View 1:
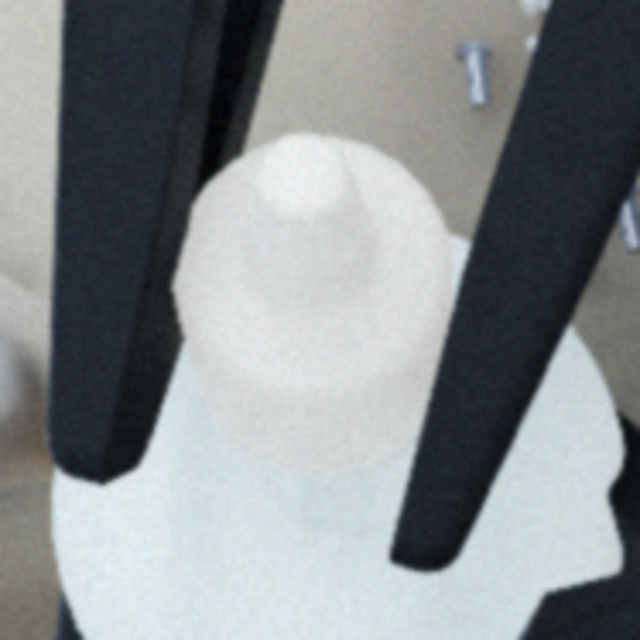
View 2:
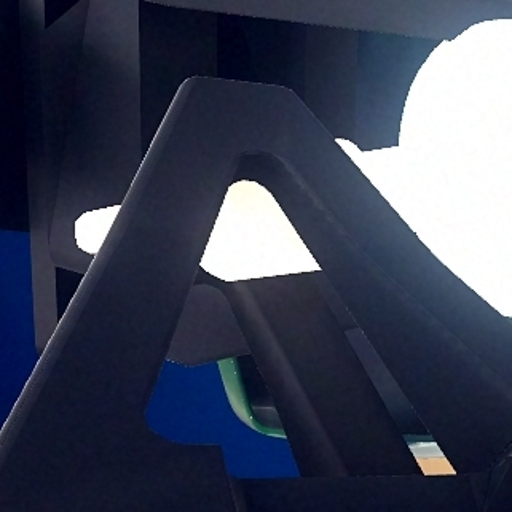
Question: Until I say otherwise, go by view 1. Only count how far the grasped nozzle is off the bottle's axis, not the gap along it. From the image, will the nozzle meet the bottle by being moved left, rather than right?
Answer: No
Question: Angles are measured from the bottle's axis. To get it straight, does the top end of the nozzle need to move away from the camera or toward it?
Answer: Away
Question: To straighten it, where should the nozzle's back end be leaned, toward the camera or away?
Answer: It should be leaned away from the camera.
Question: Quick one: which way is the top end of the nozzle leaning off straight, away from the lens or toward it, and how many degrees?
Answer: Toward the lens, 6°
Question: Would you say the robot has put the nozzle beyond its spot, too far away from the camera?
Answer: Yes
